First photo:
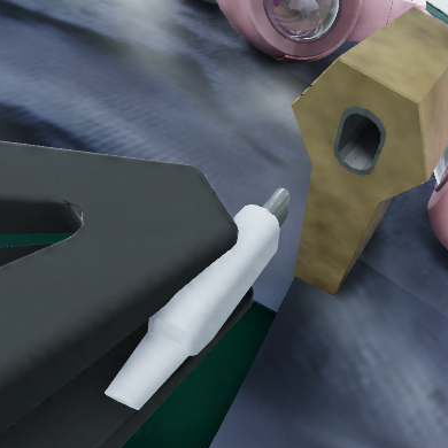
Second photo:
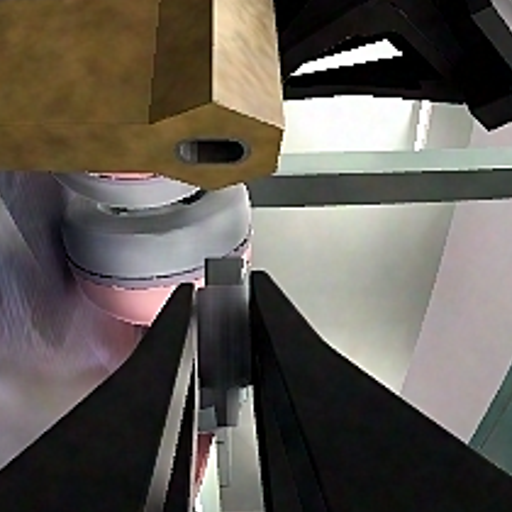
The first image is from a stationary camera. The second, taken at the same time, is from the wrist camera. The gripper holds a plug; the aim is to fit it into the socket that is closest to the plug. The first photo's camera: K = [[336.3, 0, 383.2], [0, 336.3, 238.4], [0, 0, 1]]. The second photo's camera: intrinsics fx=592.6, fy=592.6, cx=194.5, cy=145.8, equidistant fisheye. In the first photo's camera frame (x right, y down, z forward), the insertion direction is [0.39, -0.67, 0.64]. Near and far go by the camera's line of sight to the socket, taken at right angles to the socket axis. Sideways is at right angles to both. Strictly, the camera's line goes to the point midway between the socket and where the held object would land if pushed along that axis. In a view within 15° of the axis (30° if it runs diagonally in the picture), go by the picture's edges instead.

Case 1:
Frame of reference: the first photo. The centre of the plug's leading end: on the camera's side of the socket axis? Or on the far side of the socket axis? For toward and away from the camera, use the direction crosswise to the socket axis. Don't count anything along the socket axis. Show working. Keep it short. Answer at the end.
The first photo: leading end at (282, 204), socket at (358, 143)
The second photo: leading end at (223, 259), socket at (212, 151)
Let g be the gap along the axis, d the offset away from the first photo's camera, and s the offset to the right in the first photo
s ≈ -2.7 mm
In the first photo it looks 16.9 mm out along the axis: 0.64 g + 0.76 d + 0.02 s = 16.9
In the second photo it looks 22.2 mm out along the axis: 0.82 g - 0.2 d + 0.53 s = 22.2
Solving: g = 28.4 mm, d = -1.6 mm
=> camera's side

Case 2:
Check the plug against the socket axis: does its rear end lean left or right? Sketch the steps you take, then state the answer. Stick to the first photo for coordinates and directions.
Leading end at (282, 204)
30 mm back along its center line: (153, 363)
If it were straight, that would be at (136, 355)
The difference has a component of 17.8 px right
At about 8.89 px/mm, that's 17.8 / 8.89 = 2.0 mm
Its rear end leans asin(2.0 / 30) = 4° that way, so its leading end points left
=> right

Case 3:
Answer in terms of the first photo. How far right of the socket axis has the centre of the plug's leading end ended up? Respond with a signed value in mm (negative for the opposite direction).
-2.7
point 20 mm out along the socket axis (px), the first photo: (314, 192)
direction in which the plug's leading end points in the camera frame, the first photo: [0.31, -0.69, 0.66]
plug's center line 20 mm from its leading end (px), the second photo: (226, 354)
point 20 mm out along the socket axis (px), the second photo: (211, 227)
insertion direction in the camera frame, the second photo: [0.02, -0.82, 0.57]
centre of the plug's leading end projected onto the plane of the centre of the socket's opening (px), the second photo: (223, 147)
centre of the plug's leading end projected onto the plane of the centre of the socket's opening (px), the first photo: (353, 130)

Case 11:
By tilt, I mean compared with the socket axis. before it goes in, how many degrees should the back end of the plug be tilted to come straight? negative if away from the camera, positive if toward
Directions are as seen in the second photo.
+5°

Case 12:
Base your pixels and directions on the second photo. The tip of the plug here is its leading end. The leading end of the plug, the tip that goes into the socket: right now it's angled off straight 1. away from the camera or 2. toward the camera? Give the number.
2
